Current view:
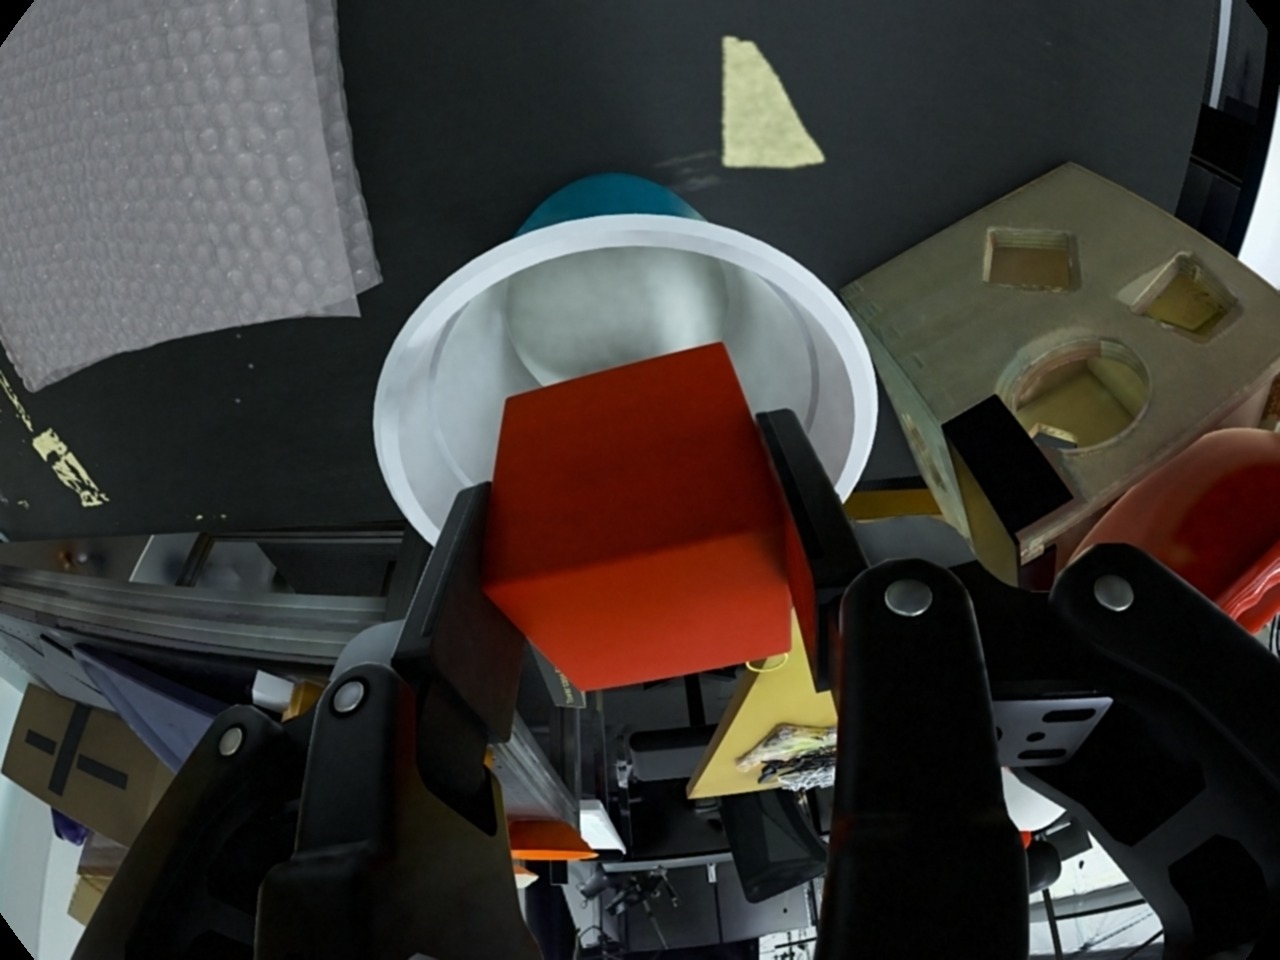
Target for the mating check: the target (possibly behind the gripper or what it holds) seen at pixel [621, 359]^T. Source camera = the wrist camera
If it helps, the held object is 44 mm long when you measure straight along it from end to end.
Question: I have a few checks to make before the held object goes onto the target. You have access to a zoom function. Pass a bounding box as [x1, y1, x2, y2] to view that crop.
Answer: [400, 270, 840, 710]
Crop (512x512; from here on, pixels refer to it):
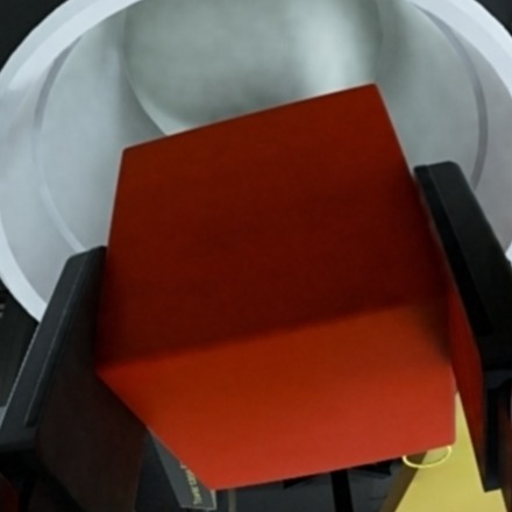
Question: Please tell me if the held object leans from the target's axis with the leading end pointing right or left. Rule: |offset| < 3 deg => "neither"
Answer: neither
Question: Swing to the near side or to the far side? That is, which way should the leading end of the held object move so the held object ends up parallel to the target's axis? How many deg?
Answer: 1 deg to the far side
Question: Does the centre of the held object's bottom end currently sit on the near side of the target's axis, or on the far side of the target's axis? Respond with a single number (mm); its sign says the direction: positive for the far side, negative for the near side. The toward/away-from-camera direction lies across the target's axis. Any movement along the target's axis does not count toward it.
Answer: 4.2
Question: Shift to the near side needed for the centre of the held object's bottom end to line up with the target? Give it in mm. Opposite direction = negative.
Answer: 4.2
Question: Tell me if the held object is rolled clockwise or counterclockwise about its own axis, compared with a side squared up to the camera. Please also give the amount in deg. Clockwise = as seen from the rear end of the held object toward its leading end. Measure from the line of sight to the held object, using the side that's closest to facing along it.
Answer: 9 deg counterclockwise
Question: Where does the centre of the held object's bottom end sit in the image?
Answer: (277, 205)
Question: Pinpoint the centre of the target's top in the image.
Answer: (257, 104)
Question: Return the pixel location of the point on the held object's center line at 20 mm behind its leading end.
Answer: (287, 289)
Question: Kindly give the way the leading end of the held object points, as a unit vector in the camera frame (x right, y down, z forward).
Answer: [-0.08, -0.72, 0.69]
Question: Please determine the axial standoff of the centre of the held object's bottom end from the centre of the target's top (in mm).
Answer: 29.0
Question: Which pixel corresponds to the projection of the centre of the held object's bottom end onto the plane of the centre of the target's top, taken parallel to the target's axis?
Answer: (268, 119)
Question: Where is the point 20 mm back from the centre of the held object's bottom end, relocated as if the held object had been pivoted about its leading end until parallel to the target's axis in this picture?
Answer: (286, 287)
